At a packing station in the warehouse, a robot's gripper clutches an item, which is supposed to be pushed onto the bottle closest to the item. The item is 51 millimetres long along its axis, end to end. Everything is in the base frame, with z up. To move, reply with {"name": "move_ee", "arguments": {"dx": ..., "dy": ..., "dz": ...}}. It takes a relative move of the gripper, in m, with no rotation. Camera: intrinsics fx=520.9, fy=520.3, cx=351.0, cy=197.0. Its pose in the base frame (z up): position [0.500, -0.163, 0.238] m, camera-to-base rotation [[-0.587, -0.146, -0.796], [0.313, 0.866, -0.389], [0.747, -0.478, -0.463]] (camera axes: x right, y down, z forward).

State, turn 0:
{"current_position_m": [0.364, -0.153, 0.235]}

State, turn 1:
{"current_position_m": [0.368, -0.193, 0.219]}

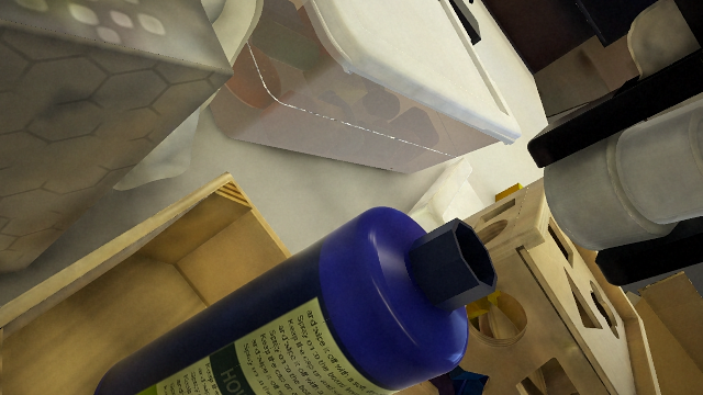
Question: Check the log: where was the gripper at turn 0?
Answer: [0.364, -0.153, 0.235]

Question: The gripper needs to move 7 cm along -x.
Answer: {"name": "move_ee", "arguments": {"dx": -0.070, "dy": 0.000, "dz": 0.000}}

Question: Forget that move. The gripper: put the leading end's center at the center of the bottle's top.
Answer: {"name": "move_ee", "arguments": {"dx": 0.002, "dy": 0.001, "dz": -0.031}}
